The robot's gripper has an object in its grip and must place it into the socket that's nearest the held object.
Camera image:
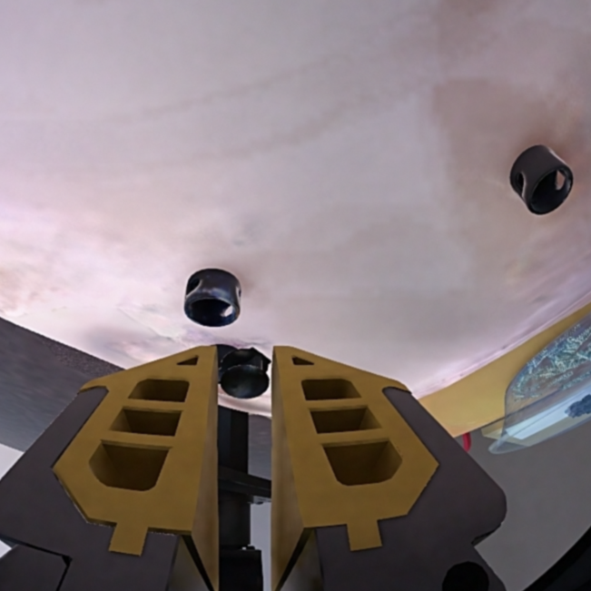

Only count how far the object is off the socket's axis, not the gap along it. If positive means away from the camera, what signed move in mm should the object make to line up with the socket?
-6 mm
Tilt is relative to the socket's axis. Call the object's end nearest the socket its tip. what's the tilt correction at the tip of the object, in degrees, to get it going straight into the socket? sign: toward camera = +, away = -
+16°
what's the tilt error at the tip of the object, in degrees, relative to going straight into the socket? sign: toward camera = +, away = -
-16°
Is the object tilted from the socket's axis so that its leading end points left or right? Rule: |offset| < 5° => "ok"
ok
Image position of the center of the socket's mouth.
[211, 312]
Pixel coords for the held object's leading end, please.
[244, 364]
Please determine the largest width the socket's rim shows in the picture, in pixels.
46 px
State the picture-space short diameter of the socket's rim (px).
26 px
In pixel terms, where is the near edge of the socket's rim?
[211, 298]
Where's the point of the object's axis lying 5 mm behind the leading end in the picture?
[244, 377]
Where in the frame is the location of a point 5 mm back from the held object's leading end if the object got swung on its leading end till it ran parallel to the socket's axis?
[244, 380]
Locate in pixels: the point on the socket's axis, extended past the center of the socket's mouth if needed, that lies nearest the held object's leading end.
[208, 352]
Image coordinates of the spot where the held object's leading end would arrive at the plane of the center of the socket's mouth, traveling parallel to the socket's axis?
[245, 325]
